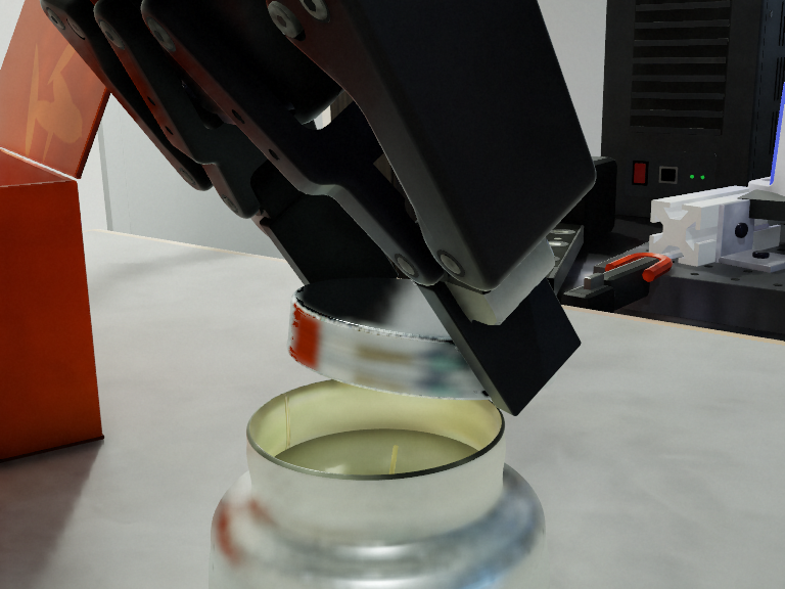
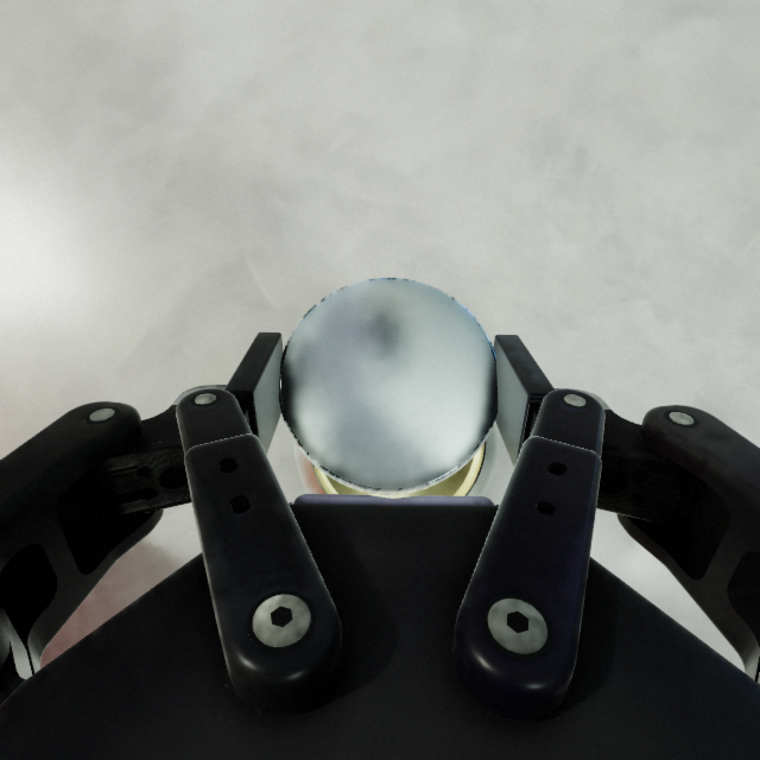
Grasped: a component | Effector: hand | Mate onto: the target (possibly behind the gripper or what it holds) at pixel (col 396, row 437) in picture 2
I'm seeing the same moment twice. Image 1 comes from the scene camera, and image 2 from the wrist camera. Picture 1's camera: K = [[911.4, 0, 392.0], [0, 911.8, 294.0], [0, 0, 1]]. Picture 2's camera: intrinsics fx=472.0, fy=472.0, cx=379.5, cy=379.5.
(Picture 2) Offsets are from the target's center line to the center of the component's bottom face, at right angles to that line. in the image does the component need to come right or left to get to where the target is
right

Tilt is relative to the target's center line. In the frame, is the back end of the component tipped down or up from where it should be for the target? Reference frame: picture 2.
up

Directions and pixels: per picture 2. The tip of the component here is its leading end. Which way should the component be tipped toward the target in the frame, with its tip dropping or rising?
rising

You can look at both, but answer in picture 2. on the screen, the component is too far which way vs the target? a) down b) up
b
